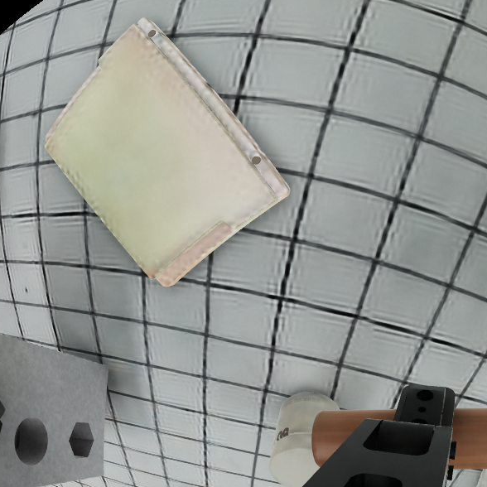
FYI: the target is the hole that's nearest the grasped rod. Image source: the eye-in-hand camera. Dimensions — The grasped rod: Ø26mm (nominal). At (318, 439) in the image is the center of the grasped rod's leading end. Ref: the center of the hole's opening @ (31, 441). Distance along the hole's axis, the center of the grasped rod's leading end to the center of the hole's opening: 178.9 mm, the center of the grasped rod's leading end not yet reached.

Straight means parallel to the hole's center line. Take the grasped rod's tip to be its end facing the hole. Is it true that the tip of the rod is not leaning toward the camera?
Yes
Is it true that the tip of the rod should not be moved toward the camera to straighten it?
No
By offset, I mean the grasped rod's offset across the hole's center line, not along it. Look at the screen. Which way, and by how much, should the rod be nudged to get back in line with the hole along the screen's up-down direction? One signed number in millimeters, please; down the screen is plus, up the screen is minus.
+12.5 mm
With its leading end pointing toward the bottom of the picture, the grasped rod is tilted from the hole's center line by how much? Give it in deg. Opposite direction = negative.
1
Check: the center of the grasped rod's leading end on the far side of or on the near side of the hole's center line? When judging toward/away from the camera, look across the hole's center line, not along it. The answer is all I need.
Far side
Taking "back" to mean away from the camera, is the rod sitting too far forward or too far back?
too far back
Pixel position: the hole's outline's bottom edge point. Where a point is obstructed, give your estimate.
(30, 465)
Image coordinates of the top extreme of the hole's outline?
(33, 417)
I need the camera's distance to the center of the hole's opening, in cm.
24.3 cm
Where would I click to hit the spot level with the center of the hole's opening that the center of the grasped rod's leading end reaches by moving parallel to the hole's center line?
(35, 421)
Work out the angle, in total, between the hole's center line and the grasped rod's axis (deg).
13°
